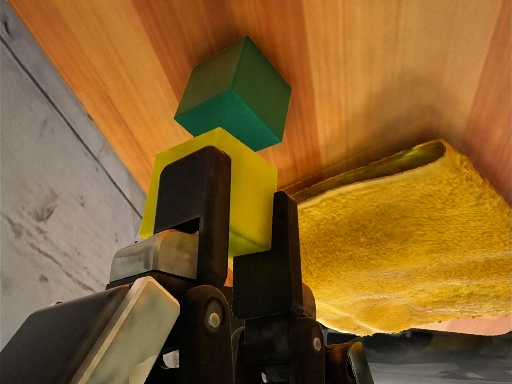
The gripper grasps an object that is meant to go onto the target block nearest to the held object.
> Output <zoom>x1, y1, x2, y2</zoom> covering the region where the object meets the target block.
<zoom>60, 0, 300, 240</zoom>
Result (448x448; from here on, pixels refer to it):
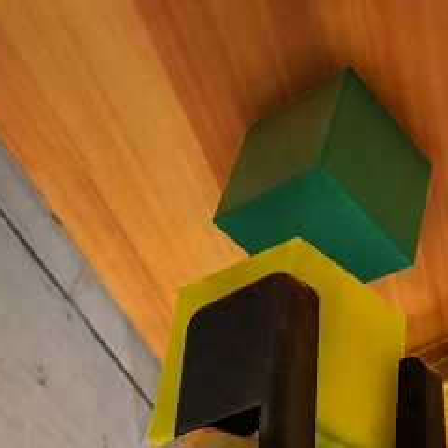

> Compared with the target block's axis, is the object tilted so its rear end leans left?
no

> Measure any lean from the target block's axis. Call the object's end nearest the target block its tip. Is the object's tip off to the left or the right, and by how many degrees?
The left, 8°

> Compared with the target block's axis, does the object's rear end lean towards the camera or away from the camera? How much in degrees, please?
away, 5°

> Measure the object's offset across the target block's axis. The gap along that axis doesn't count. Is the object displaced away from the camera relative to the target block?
No
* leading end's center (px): (293, 301)
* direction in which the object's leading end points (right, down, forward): [0.07, -0.89, 0.45]
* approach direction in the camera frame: [0.17, -0.82, 0.54]
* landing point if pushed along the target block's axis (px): (314, 229)
